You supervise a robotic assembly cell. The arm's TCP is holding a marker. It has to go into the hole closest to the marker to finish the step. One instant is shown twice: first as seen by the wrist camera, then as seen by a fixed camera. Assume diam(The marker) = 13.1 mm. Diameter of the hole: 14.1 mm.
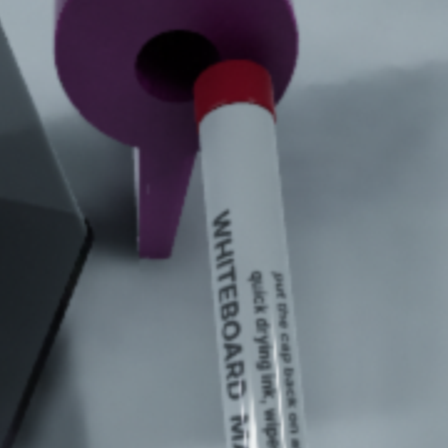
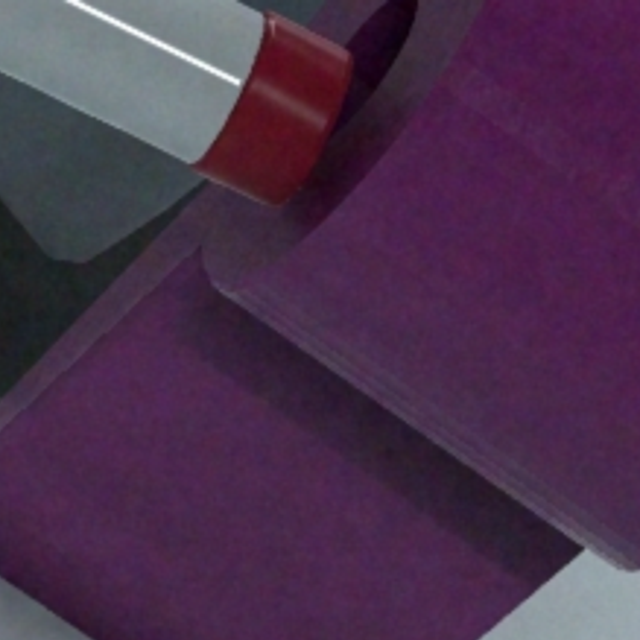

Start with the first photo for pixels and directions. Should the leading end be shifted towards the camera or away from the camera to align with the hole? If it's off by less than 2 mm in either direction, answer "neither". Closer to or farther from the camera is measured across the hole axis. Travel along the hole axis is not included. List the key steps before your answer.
The first photo: leading end at (232, 85), hole at (178, 68)
The second photo: leading end at (314, 131), hole at (359, 68)
Let g be the gap along the axis, d the offset away from the first photo's camera, and s the offset to the right in the first photo
s ≈ 8.5 mm
In the first photo it looks 3.1 mm out along the axis: 0.67 g + 0.74 d - 0.04 s = 3.1
In the second photo it looks 0.0 mm out along the axis: 0.96 g + 0.1 d - 0.25 s = 0.0
Solving: g = 1.9 mm, d = 2.9 mm
Final answer: towards

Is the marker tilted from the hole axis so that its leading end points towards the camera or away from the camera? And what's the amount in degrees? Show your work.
If it were straight, the marker would be seen about 44° from end-on
It's seen about 54° from end-on
Its rear end leans 54 - 44 = 10° away from the camera, so its leading end points towards the camera
Final answer: 10 degrees towards
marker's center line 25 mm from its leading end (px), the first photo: (245, 227)
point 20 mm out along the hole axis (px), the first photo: (187, 168)
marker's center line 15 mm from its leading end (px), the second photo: (135, 44)
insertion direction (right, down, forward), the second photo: [0.78, 0.53, 0.33]
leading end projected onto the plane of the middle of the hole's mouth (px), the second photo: (334, 146)
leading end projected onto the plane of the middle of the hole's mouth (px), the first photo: (231, 76)
